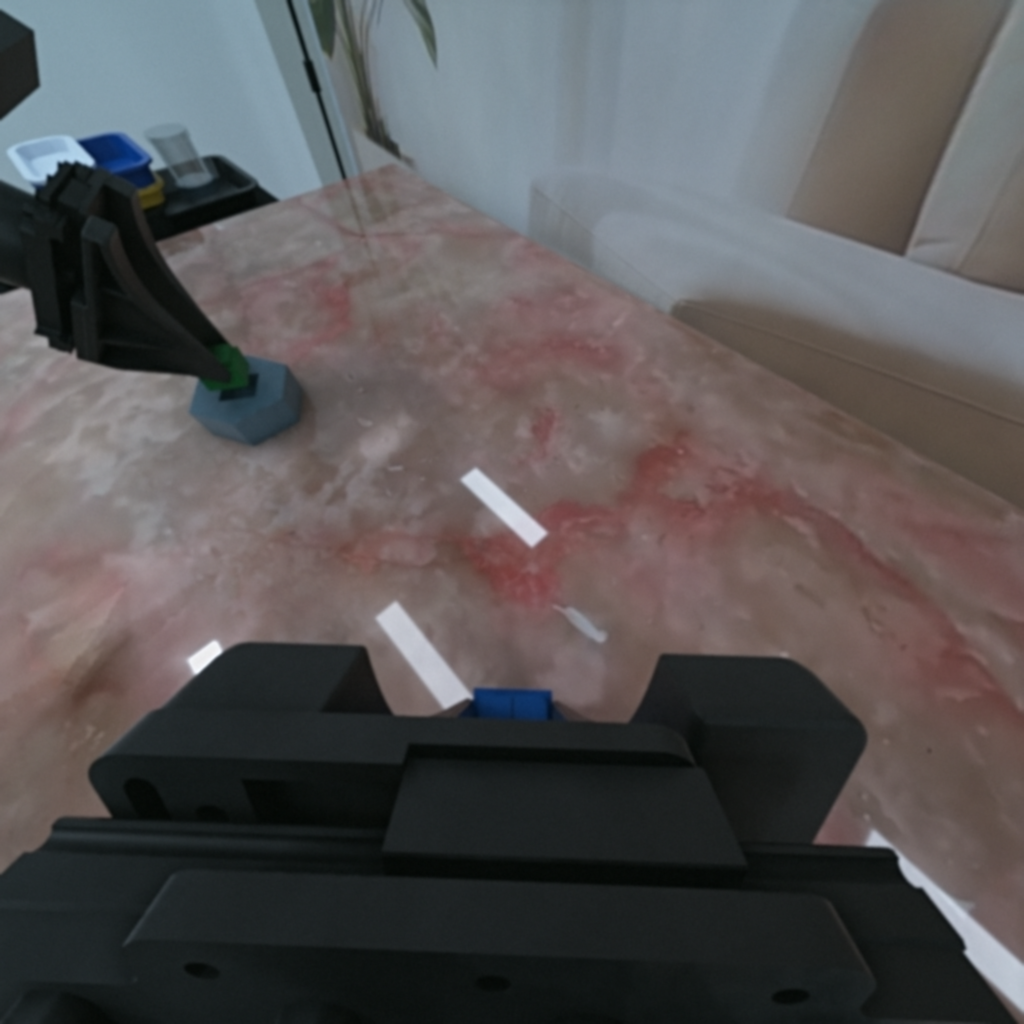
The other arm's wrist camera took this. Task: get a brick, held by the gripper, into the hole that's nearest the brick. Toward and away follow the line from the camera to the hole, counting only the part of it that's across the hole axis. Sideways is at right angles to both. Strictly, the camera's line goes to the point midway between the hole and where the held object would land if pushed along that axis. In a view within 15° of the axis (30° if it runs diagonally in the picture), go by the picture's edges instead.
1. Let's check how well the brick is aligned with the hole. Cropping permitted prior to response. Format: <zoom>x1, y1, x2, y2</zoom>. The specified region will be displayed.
<zoom>190, 320, 290, 420</zoom>
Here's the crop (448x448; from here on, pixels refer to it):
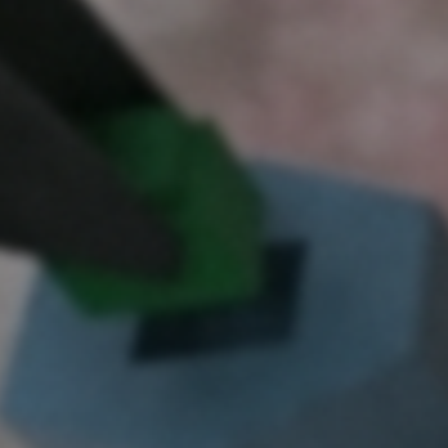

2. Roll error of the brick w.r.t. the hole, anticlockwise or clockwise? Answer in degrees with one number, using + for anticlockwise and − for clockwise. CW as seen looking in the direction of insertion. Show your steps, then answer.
Across its leading end, its midline runs from [95, 268] to [262, 244]
Matched to the hole, that would run from [95, 264] to [262, 248]
So it's rolled about 4° anticlockwise
Answer: +4

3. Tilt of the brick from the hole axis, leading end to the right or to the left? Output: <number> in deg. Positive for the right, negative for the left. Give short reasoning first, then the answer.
Leading end at [179, 256]
10 mm back along its center line: [148, 216]
If it were straight, that would be at [145, 216]
The difference has a component of 2.7 px to the right
At about 5.39 px/mm, that's 2.7 / 5.39 = 0.5 mm
Its back end leans asin(0.5 / 10) = 3° that way, so its leading end points to the left
Answer: -3

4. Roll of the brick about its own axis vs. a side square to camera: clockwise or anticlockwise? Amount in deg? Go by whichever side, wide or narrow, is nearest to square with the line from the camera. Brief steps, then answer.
Across its leading end, its midline runs from [95, 268] to [262, 244]
Square to the camera, that would run from [100, 289] to [256, 223]
So it's rolled about 26° clockwise
Answer: 26° clockwise

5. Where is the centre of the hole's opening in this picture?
[220, 300]

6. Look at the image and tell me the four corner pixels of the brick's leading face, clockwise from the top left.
[102, 217], [266, 195], [258, 296], [87, 321]

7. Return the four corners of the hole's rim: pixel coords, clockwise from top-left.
[152, 258], [310, 236], [291, 342], [126, 367]

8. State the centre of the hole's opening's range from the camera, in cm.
44.6 cm

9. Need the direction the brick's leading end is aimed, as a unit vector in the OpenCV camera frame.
[-0.05, 0.49, 0.87]

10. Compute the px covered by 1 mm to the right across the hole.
5.1

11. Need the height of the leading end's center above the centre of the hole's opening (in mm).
9.7

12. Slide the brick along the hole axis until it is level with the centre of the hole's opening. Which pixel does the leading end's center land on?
[211, 292]

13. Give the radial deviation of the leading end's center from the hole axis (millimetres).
3.5
